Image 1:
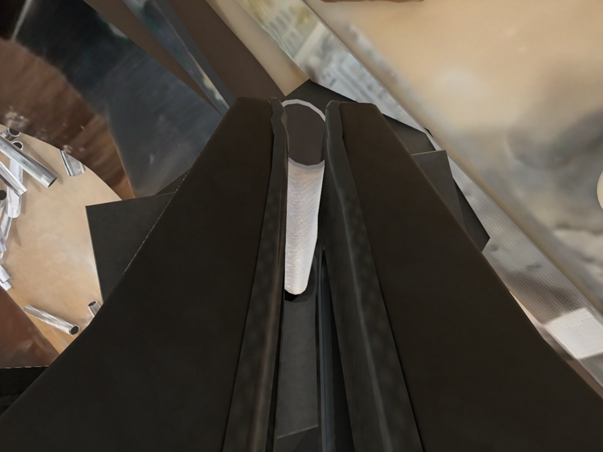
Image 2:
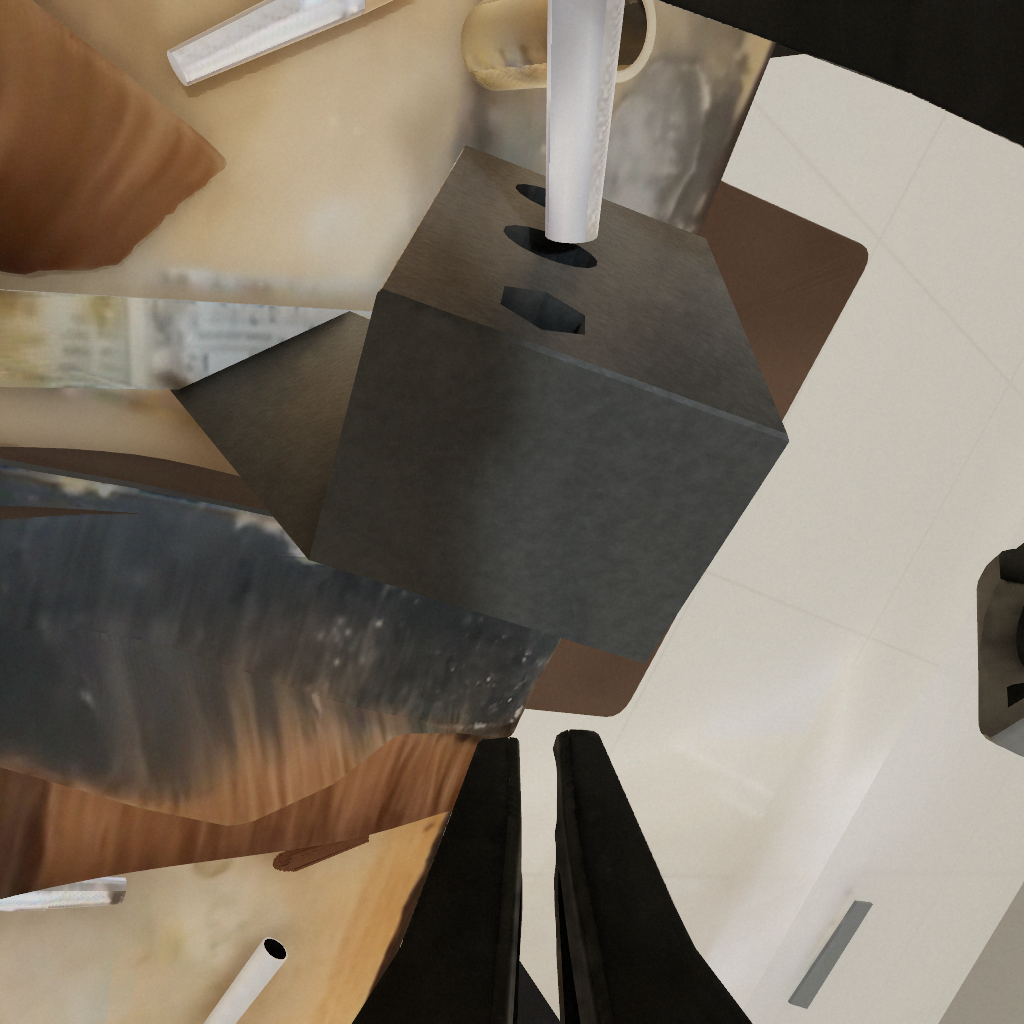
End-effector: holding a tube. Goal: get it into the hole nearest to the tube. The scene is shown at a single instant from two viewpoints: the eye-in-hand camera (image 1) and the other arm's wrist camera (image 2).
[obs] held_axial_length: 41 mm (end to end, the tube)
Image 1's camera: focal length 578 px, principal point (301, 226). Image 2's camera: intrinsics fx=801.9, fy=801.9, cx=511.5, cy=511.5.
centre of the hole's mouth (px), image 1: (293, 265)
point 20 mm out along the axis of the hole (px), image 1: (330, 250)

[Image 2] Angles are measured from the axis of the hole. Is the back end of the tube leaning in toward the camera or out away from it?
toward

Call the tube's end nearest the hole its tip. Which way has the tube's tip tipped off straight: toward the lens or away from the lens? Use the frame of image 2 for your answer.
Away from the lens, by 11°.
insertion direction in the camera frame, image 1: [-0.27, 0.17, 0.95]
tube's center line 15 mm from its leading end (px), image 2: (579, 105)

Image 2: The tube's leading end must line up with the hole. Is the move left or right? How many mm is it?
1.9 mm left

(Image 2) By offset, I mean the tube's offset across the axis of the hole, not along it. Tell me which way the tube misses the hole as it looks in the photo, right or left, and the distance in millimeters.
Right, 1.9 millimeters
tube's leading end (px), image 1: (292, 276)

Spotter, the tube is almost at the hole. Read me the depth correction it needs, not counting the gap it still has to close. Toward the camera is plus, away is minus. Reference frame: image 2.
-0.9 mm

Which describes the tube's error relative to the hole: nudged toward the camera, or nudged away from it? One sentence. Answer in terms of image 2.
It's nudged toward the camera.
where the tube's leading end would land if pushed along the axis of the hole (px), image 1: (289, 277)
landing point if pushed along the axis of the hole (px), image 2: (564, 254)
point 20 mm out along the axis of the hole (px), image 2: (615, 75)
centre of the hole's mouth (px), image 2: (551, 246)

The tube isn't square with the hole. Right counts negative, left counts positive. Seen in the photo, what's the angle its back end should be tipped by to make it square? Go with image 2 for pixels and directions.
-17°

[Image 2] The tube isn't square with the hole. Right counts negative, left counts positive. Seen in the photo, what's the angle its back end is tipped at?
17°
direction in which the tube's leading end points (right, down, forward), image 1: [-0.04, 0.42, 0.91]
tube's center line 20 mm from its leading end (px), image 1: (296, 224)
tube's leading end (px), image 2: (571, 236)
